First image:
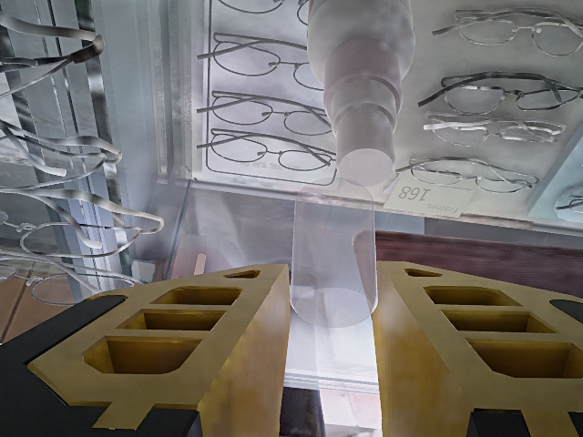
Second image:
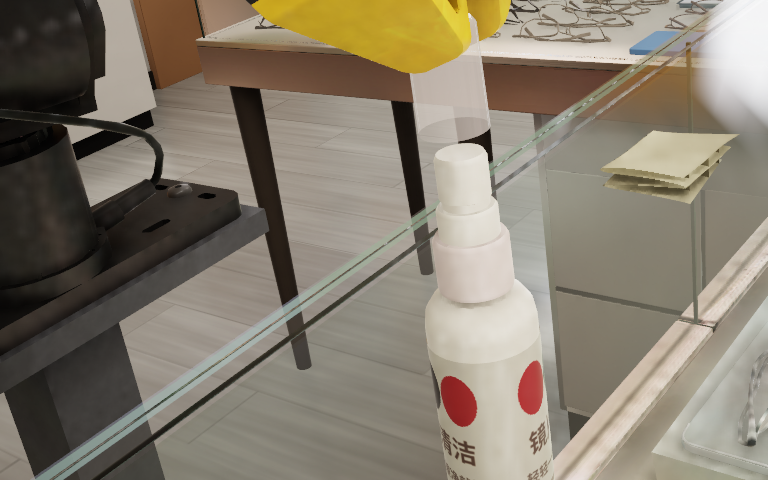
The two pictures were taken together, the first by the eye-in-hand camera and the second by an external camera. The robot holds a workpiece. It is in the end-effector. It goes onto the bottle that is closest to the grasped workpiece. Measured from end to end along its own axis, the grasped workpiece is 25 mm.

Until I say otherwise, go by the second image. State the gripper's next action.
Shift the workpiece 7.2 mm to the far side. Then guide it straight on.
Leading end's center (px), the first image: (334, 204)
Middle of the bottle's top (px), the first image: (365, 168)
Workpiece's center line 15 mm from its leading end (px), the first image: (333, 263)
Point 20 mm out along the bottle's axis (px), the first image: (369, 242)
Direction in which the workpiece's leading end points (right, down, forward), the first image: [0.05, -0.76, 0.65]
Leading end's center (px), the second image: (454, 129)
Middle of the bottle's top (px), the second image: (459, 152)
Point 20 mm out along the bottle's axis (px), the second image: (449, 70)
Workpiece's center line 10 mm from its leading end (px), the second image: (448, 87)
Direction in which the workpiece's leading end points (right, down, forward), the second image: [0.16, 0.90, 0.41]
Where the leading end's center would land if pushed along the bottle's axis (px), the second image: (458, 163)
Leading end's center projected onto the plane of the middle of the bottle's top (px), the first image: (334, 176)
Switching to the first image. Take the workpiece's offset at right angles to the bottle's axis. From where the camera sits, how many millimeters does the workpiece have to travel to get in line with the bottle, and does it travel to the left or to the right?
6.8 mm, to the right
